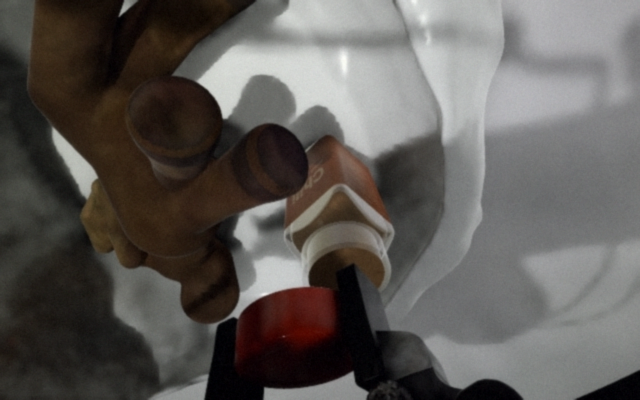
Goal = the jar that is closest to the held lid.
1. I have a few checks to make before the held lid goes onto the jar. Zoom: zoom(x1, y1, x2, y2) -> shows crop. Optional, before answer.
zoom(140, 40, 500, 400)
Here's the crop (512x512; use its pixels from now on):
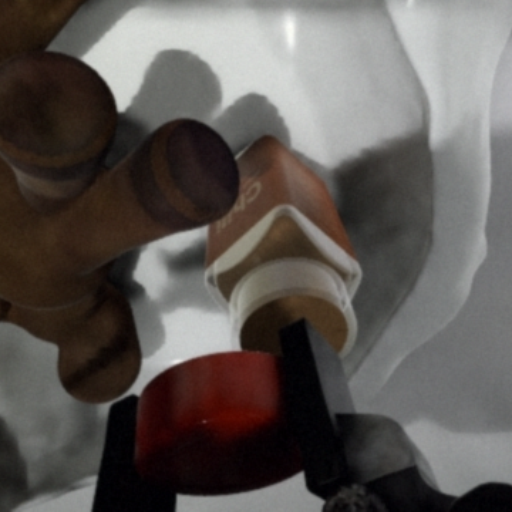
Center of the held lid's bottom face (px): [226, 400]
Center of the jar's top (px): [294, 337]
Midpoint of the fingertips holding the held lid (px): [224, 370]
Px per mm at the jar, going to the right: 3.4
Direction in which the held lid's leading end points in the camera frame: [-0.12, -0.66, 0.74]
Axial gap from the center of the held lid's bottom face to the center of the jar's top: 21.0 mm
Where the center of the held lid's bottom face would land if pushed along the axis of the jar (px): [227, 338]
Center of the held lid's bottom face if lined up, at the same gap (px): [304, 398]

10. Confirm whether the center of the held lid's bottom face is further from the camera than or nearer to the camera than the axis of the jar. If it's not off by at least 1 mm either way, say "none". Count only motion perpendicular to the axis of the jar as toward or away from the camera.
Nearer

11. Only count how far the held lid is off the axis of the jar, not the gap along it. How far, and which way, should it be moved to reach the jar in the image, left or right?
19.7 mm right

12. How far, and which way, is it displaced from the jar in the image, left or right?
19.7 mm left

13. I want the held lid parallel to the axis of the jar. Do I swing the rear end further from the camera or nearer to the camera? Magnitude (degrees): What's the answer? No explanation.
Nearer, 10°

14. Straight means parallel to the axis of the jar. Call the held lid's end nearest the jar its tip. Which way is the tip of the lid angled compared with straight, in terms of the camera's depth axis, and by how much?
Toward the camera, 10°

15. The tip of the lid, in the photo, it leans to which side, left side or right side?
left

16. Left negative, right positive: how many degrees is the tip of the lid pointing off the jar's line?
-4°
